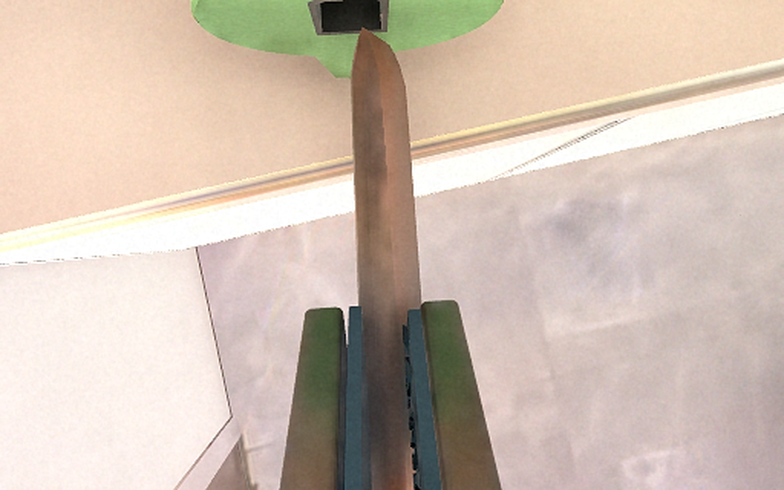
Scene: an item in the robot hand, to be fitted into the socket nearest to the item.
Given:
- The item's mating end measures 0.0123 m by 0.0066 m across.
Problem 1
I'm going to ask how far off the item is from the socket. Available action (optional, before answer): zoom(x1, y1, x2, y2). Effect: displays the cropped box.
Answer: zoom(190, 0, 560, 370)
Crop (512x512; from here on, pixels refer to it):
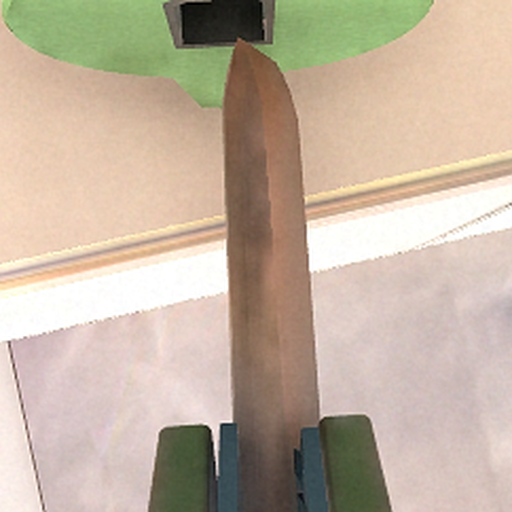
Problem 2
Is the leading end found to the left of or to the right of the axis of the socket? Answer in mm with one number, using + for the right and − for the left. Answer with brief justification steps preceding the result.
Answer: Leading end at (256, 49), socket at (221, 23)
Gap along the axis ≈ 3.2 mm
Pushed straight in, it lands at (255, 23)
Its miss has a component of 33.5 px to the right
Scale that way ≈ 8.12 px/mm
Offset = 33.5 / 8.12 = 4.1 mm
Answer: 4.1
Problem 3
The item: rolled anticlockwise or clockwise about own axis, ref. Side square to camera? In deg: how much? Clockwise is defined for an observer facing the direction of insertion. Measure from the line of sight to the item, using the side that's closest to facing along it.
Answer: anticlockwise, 24°
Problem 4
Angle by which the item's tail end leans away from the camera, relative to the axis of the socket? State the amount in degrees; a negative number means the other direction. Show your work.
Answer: If it were straight, the item would be seen about 74° from end-on
It's seen about 72° from end-on
Its tail end leans 74 - 72 = 2° nearer to the camera, so its leading end points further from the camera
Answer: -2
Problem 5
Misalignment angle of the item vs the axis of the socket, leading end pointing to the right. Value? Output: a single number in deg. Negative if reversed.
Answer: 0
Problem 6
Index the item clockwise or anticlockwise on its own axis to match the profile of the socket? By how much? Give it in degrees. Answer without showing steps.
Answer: clockwise, 25°
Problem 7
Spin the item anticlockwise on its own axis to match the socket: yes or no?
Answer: no
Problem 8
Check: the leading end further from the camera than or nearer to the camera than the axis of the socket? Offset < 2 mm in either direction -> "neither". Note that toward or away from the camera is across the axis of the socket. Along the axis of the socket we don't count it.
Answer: neither
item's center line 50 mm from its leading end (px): (278, 454)
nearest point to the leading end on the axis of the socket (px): (223, 49)
